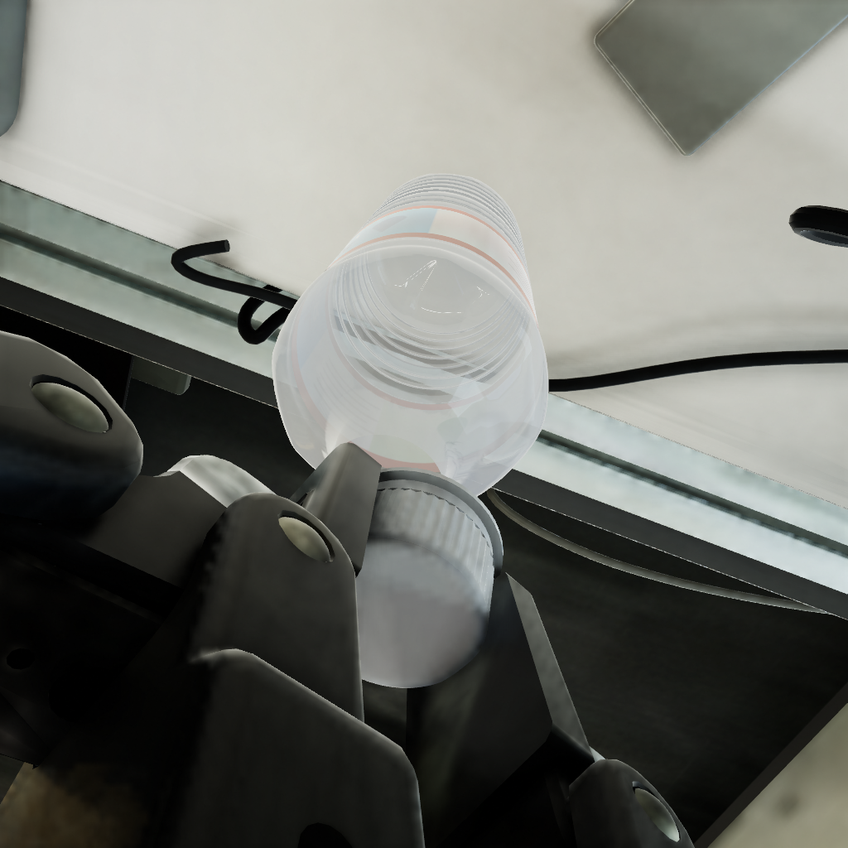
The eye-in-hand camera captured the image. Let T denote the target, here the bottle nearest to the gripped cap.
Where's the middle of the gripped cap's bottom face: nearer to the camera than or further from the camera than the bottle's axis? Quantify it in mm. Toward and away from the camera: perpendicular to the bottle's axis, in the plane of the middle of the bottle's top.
4.4 mm nearer

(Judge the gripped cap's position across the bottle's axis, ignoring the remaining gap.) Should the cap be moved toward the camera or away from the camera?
away from the camera
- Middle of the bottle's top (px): (391, 456)
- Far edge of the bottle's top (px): (381, 505)
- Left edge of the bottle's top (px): (332, 443)
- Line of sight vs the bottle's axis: 30.7 degrees
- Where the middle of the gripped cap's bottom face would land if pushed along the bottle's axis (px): (429, 444)
